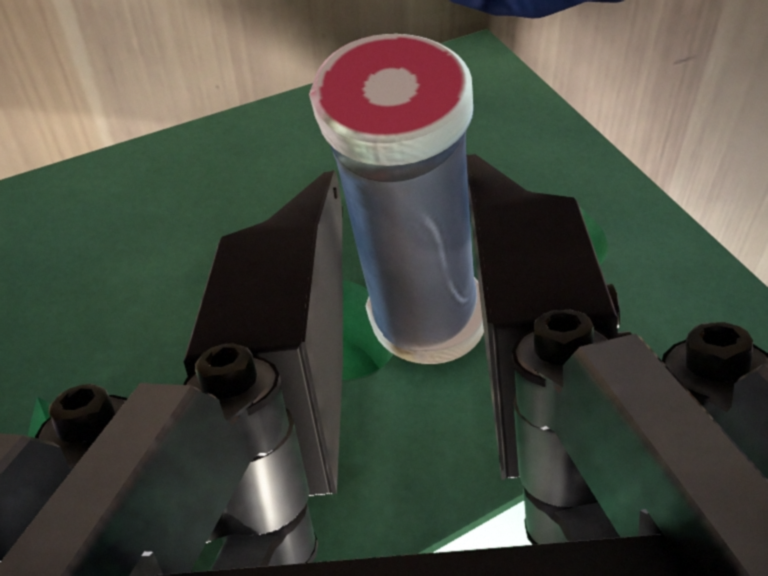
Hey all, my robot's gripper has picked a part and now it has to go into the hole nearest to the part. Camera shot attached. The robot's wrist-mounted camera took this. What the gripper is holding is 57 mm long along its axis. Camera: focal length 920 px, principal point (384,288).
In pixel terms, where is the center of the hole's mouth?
(335,328)
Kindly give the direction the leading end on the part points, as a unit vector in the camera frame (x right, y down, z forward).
[0.10, 0.57, 0.82]
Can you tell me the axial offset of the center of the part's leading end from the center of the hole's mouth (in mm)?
9.8 mm
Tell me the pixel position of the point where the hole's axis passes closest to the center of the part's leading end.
(337,295)
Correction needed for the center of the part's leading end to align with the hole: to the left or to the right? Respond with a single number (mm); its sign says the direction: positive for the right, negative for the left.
-16.5
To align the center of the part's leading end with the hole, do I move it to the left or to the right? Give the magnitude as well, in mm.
Left, 16.5 mm
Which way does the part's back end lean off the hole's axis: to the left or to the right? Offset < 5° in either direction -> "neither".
Left
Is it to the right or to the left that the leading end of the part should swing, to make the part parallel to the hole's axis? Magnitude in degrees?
Left, 10°
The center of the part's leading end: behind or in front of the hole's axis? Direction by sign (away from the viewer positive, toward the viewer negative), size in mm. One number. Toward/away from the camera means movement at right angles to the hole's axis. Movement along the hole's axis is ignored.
-2.3
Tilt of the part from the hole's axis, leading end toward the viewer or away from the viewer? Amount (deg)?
Away, 6°
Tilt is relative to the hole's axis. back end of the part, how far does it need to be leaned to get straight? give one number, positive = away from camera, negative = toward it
+6°
